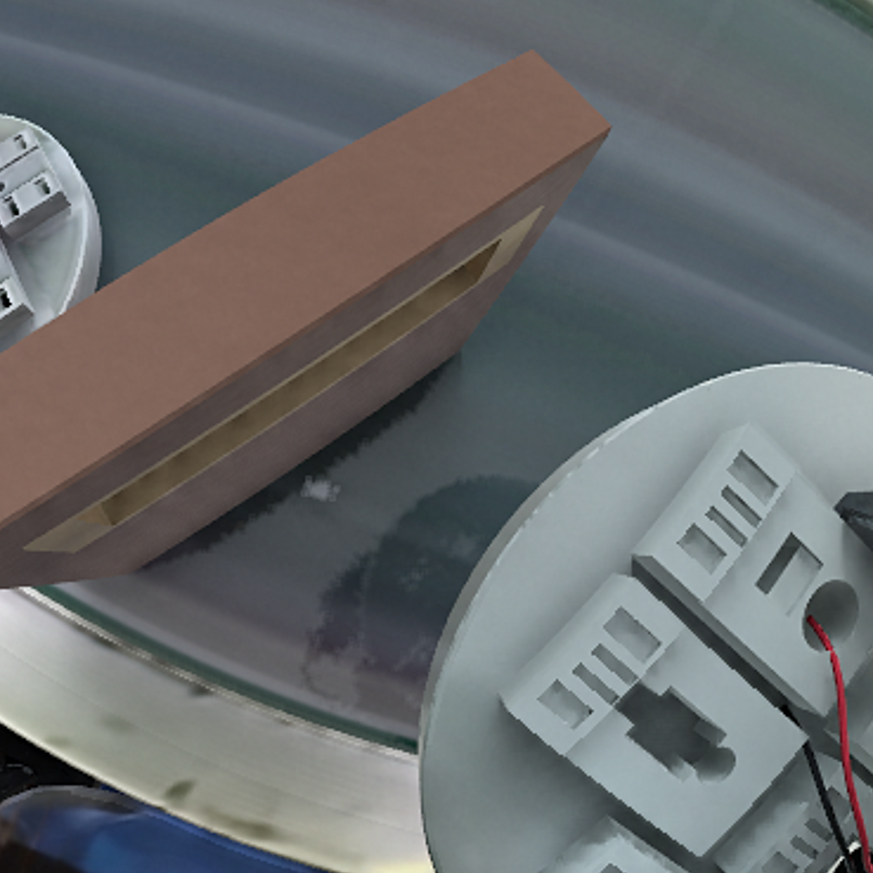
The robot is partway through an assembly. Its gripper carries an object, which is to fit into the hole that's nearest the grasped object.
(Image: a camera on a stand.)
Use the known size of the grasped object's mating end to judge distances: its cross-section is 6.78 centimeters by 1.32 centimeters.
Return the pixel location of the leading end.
[536, 496]
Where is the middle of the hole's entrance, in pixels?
[303, 389]
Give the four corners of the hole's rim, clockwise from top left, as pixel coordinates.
[72, 521], [505, 234], [477, 282], [112, 526]
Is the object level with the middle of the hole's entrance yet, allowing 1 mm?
No
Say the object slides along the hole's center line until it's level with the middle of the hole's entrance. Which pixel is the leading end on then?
[395, 317]
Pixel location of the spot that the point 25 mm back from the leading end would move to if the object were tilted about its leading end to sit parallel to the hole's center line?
[637, 626]
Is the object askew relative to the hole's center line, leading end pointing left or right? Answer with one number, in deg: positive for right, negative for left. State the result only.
-8
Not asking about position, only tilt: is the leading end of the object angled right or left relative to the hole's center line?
Left
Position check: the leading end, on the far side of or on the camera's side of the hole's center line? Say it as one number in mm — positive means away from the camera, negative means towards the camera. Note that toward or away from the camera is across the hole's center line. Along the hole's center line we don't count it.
-1.2
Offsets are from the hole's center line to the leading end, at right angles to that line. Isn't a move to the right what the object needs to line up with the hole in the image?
No
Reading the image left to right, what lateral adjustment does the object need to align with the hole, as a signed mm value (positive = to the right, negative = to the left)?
-16.6 mm
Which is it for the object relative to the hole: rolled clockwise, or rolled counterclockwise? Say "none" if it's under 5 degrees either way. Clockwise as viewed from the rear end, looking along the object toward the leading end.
Counterclockwise
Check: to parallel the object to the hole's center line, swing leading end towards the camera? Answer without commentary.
Yes
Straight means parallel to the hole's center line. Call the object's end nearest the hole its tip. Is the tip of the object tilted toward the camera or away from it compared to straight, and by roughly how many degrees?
Away from the camera, 3°
